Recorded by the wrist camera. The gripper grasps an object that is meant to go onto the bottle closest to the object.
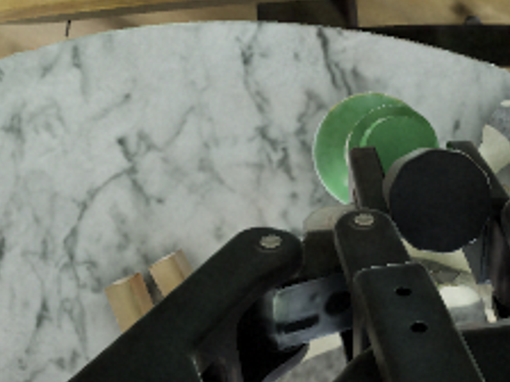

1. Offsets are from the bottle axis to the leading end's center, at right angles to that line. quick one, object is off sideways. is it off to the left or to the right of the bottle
to the right

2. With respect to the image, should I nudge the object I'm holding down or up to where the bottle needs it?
up
